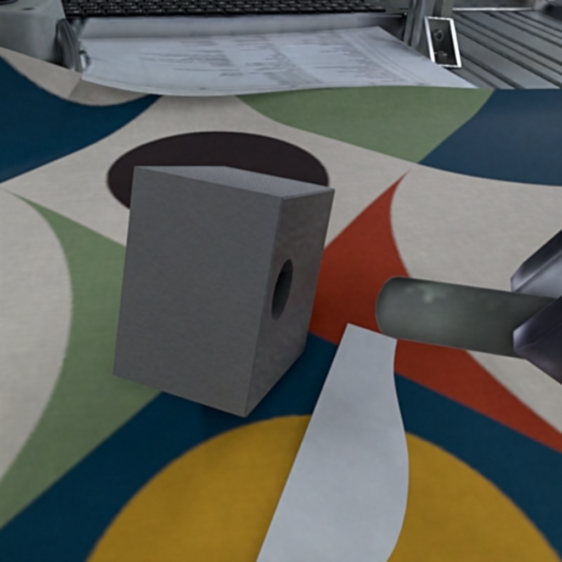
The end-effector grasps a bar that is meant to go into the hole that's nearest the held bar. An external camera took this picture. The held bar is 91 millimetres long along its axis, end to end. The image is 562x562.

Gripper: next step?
Tilt the bar's back end 5° down in the image, pivoting on its leading end. Shift the bar 2.4 mm down in the image and 1.5 mm towards the camera. Then slide it straight in.

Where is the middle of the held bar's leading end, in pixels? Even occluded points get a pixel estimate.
[376, 304]

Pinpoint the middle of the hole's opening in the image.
[282, 290]

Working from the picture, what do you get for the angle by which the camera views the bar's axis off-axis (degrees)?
85°

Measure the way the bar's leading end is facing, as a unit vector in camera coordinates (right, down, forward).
[-0.95, -0.14, 0.26]

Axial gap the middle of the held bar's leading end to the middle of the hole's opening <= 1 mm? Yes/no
no

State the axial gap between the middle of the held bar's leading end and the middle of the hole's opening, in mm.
24.9 mm

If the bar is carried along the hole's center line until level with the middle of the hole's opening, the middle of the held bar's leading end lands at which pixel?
[286, 281]
